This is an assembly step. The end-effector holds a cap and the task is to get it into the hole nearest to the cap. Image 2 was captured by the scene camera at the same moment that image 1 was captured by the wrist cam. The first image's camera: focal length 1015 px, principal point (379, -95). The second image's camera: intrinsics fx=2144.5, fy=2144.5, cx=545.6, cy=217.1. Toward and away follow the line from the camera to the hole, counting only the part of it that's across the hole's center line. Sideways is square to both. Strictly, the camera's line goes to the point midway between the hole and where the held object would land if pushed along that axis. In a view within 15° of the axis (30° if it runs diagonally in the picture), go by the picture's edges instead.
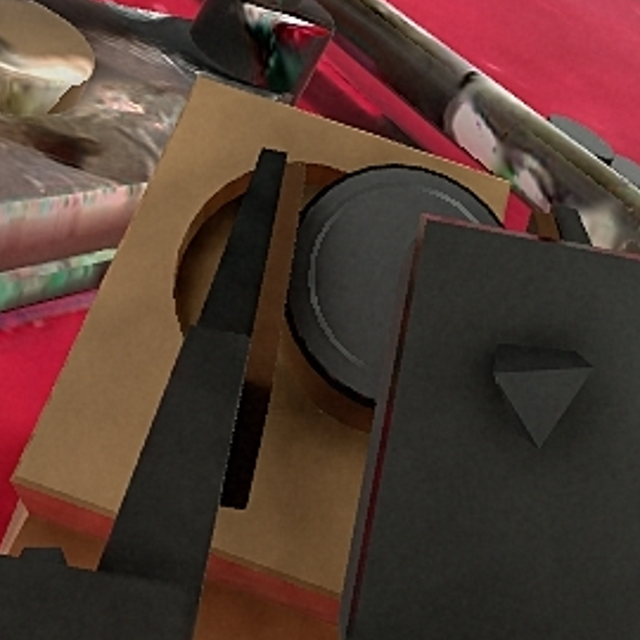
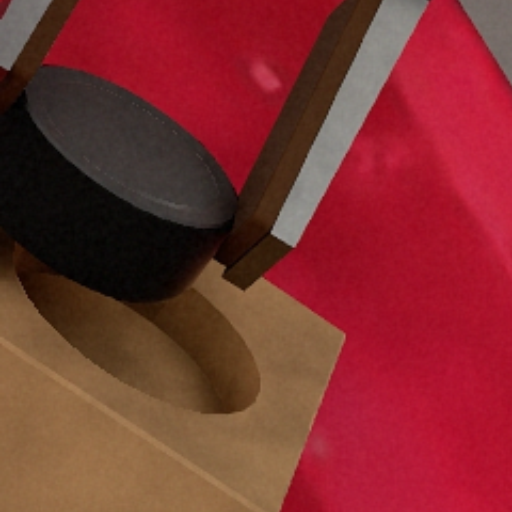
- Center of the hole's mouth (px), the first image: (300, 278)
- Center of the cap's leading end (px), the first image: (388, 312)
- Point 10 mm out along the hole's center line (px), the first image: (307, 255)
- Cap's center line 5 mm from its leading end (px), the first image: (394, 300)
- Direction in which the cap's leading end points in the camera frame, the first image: [-0.16, 0.64, 0.75]
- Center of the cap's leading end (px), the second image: (78, 222)
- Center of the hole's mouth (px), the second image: (140, 317)
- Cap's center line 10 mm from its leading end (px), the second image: (117, 166)
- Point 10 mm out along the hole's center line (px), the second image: (179, 261)
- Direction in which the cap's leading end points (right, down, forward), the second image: [-0.59, 0.75, 0.29]
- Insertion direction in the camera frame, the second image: [-0.58, 0.76, 0.28]
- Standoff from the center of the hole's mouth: 5.5 mm
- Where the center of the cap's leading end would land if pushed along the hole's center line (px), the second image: (57, 253)
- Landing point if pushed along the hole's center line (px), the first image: (382, 323)
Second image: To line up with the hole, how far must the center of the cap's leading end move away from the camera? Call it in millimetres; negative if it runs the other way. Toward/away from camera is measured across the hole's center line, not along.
-2.4
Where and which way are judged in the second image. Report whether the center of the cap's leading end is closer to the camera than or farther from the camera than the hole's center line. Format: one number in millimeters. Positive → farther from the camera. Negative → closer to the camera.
2.4
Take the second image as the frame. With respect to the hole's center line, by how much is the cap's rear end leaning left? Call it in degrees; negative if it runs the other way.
-1
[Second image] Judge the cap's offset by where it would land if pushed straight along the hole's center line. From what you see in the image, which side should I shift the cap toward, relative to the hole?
The right
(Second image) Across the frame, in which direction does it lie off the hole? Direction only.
left
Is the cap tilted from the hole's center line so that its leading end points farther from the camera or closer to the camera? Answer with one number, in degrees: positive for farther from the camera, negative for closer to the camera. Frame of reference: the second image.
1
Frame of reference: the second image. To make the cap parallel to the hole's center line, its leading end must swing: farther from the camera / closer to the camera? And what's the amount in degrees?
1° closer
